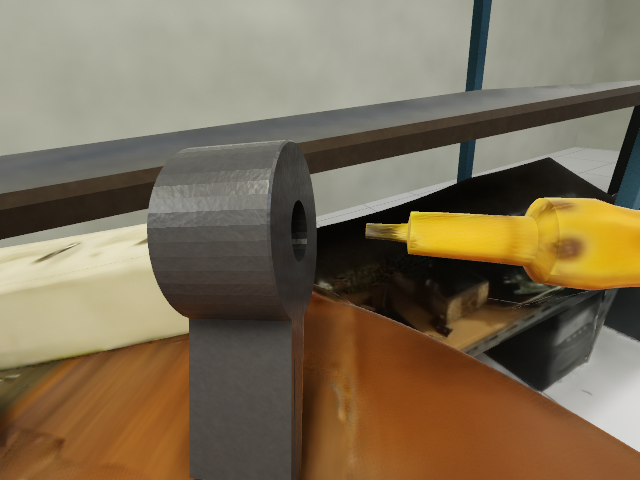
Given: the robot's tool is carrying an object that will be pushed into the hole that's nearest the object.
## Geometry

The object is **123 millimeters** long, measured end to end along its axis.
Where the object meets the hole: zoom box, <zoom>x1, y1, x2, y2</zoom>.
<zoom>260, 40, 570, 350</zoom>
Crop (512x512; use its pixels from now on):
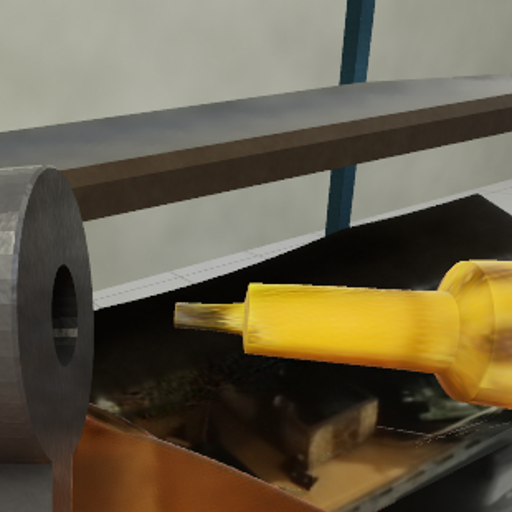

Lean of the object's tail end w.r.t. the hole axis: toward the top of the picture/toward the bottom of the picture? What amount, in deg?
Down, 4.7 degrees

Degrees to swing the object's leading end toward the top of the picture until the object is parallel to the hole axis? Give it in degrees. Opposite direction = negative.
-4.7
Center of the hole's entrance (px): (66, 316)
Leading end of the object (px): (175, 315)
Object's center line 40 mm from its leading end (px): (455, 330)
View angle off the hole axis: 75.6 degrees
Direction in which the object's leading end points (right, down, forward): [-0.97, -0.06, 0.24]
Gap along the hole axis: 18.4 mm
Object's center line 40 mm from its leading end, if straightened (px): (449, 307)
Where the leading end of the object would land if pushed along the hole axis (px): (65, 317)
